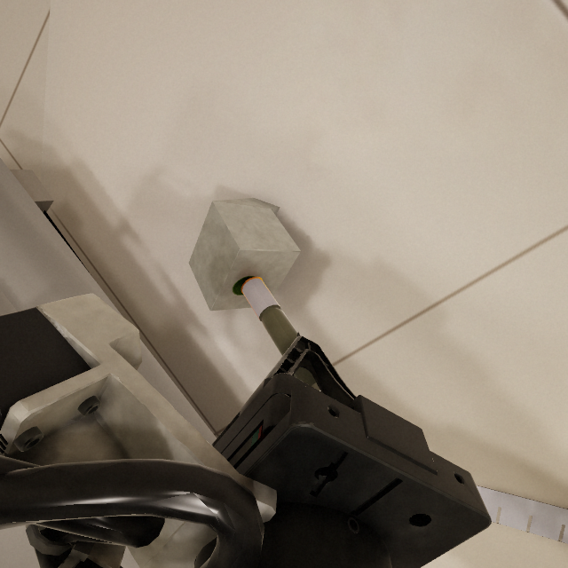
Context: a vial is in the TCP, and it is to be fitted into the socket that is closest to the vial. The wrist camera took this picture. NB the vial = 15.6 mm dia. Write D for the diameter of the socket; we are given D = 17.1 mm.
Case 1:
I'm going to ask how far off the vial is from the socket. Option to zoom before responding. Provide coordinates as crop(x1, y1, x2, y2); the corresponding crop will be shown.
crop(200, 250, 340, 390)
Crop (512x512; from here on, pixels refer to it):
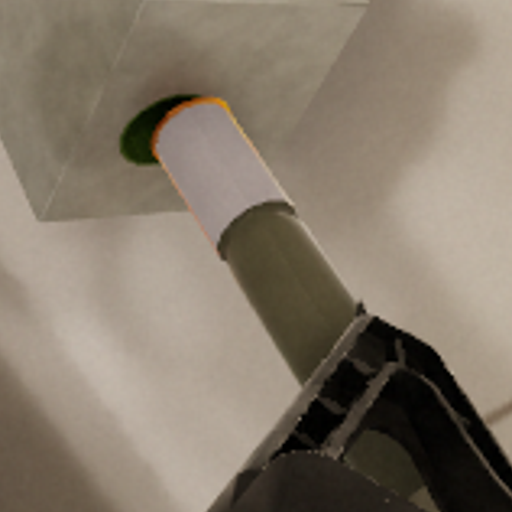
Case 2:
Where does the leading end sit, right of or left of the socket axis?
Right
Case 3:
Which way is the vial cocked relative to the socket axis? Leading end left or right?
Left
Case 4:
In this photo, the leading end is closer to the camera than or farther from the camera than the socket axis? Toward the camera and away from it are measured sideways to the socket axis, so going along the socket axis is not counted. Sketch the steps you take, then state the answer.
Leading end at [191, 131], socket at [167, 130]
Gap along the axis ≈ 3.9 mm
Pushed straight in, it lands at [182, 115]
Its miss has a component of 5.6 px closer to the camera
Scale that way ≈ 3.23 px/mm
Offset = 5.6 / 3.23 = 1.7 mm
Final answer: Closer
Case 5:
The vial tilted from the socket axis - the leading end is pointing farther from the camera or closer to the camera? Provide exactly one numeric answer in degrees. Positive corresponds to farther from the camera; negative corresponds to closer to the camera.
4
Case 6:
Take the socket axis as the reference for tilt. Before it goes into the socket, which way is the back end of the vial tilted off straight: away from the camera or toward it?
The back end is tilted 4° toward the camera.
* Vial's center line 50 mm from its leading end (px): [328, 342]
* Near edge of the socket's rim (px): [153, 105]
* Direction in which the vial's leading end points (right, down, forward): [-0.48, -0.65, 0.59]
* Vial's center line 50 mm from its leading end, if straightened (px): [318, 360]
